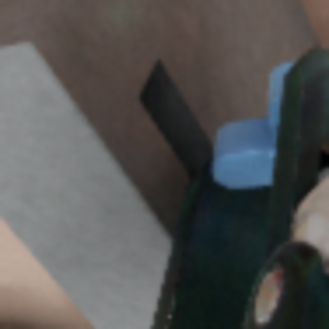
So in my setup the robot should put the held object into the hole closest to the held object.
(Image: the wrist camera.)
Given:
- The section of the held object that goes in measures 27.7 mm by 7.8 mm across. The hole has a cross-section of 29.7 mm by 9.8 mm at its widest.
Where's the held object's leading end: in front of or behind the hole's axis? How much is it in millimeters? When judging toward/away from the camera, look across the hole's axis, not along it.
5.1 mm in front
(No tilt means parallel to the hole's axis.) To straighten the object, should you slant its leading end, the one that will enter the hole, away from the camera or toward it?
away
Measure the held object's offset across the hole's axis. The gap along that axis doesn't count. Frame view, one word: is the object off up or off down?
down
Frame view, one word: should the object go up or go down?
up
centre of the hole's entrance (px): (185, 134)
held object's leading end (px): (215, 157)
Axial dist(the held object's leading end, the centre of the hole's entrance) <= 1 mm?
no
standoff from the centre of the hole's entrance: 9.0 mm
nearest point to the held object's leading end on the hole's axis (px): (227, 128)
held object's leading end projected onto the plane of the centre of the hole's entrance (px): (171, 163)
